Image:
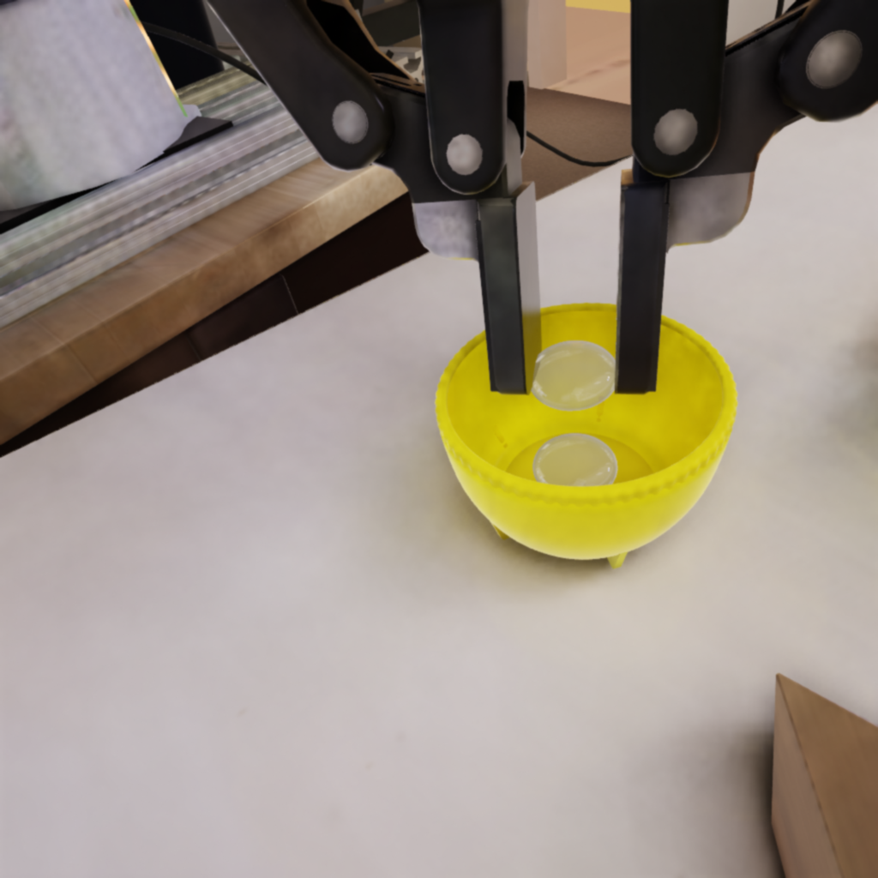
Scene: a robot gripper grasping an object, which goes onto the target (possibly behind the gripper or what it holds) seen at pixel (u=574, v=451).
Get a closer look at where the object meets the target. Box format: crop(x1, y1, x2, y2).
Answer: crop(500, 320, 670, 490)
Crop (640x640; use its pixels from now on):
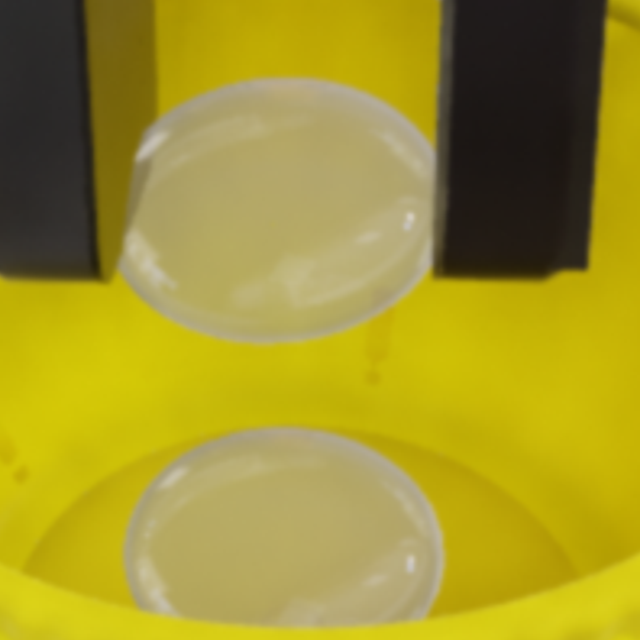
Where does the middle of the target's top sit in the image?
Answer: (280, 497)
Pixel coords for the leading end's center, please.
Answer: (273, 243)
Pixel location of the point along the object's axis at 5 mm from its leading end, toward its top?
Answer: (271, 172)
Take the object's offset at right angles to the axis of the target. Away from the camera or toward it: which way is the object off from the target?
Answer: away
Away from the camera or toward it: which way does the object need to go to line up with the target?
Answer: toward
